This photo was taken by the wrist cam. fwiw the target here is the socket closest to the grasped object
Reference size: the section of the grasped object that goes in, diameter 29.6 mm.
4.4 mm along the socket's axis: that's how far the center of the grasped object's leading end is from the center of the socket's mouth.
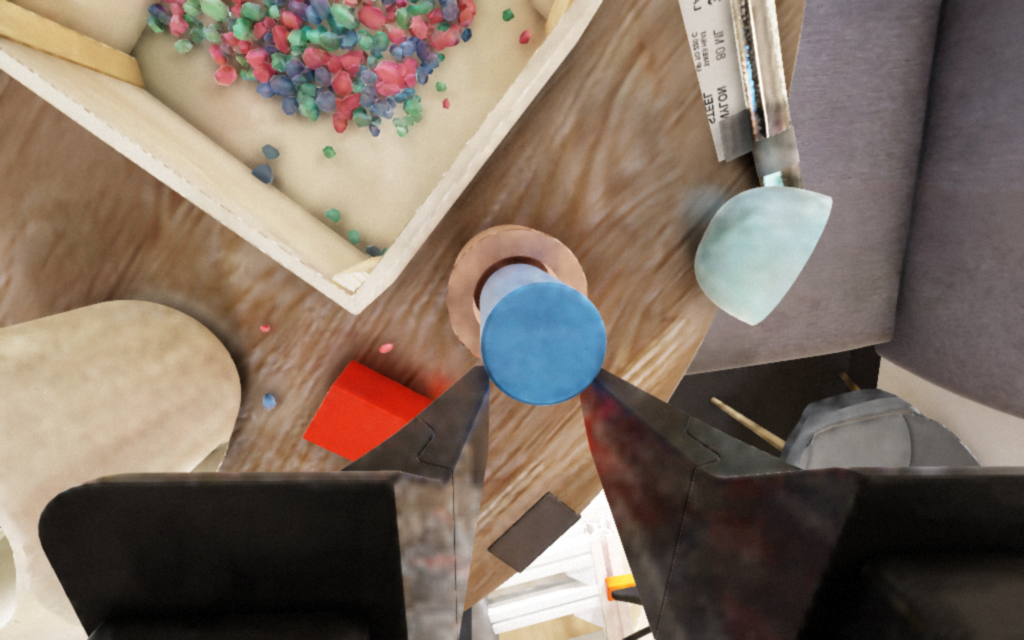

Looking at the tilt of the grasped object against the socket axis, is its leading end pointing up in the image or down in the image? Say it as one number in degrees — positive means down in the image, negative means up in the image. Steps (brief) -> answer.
Leading end at [519, 303]
50 mm back along its center line: [539, 335]
If it were straight, that would be at [540, 346]
The difference has a component of 11.4 px up in the image
At about 3.75 px/mm, that's 11.4 / 3.75 = 3.0 mm
Its rear end leans asin(3.0 / 50) = 3° that way, so its leading end points down in the image
Answer: +3
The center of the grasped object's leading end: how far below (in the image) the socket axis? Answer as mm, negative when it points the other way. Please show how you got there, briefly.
Leading end at [519, 303], socket at [518, 301]
Gap along the axis ≈ 4.4 mm
Pushed straight in, it lands at [518, 300]
Its miss has a component of 1.0 px up in the image
Scale that way ≈ 2.55 px/mm
Offset = 1.0 / 2.55 = 0.4 mm
Answer: -0.4
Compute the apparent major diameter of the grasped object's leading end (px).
79
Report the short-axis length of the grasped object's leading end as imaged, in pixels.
77
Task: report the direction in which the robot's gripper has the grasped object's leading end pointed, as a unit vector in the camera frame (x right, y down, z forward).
[-0.08, -0.20, 0.98]
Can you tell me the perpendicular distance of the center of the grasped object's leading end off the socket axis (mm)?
0.4
